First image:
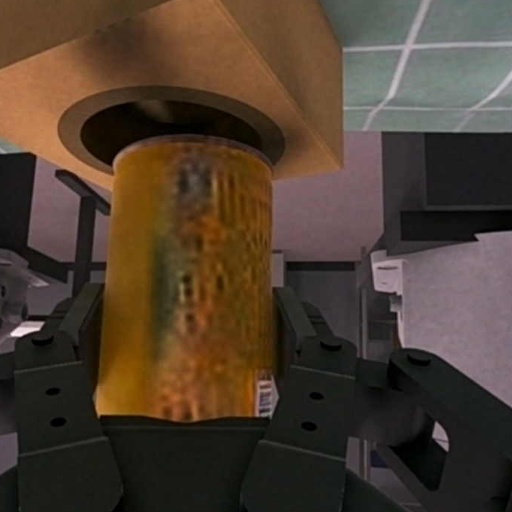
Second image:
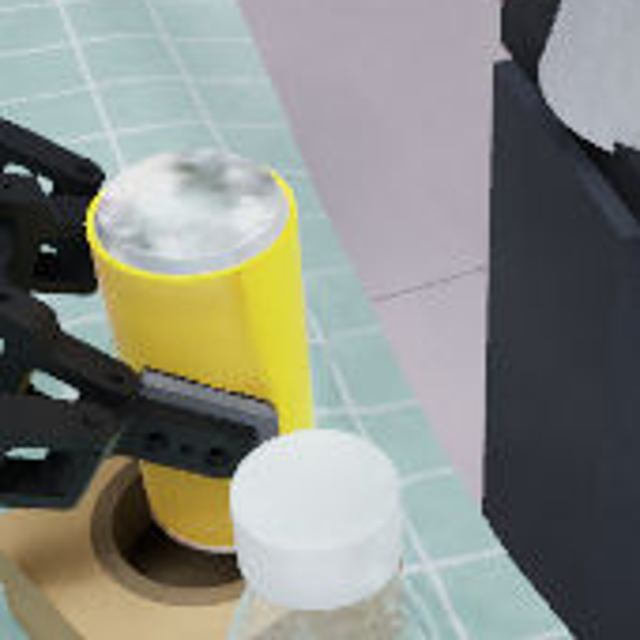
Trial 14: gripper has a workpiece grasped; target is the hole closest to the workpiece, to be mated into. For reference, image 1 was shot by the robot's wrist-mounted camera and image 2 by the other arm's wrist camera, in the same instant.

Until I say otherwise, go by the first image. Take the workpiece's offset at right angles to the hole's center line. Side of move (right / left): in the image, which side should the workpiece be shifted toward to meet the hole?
Left
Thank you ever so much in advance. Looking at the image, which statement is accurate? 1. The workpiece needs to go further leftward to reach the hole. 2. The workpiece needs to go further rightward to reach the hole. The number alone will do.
1
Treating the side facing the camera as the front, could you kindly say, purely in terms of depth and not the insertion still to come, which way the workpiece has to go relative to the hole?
Toward the front
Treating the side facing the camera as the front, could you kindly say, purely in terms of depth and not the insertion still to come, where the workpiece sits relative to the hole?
Behind it
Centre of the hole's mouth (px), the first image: (172, 147)
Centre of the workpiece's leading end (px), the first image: (193, 170)
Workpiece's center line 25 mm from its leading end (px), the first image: (190, 247)
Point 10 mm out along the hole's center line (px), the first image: (170, 179)
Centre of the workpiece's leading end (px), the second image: (234, 488)
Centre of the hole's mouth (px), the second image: (206, 515)
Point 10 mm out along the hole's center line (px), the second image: (201, 492)
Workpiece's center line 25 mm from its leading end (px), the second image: (225, 427)
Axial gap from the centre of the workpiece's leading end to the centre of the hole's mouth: 0.3 cm
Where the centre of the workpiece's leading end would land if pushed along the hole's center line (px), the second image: (235, 495)
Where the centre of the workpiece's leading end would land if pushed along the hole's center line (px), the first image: (194, 161)
